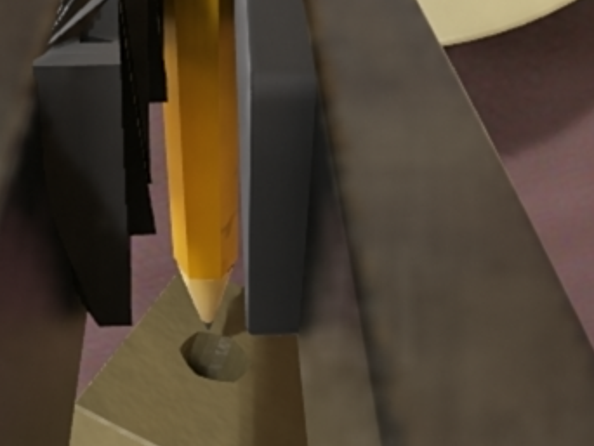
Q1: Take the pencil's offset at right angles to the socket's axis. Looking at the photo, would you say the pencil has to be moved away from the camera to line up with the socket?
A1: Yes

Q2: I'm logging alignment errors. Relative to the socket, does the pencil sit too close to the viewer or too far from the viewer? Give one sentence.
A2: It sits too close to the viewer.

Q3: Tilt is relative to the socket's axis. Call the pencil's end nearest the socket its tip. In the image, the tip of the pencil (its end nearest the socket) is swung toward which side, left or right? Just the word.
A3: right

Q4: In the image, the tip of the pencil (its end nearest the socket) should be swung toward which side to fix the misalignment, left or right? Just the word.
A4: left

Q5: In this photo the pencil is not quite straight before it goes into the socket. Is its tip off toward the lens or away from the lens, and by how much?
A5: Away from the lens, 18°

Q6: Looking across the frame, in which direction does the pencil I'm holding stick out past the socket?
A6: To the left.

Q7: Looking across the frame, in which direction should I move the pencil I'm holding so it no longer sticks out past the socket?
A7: To the right.
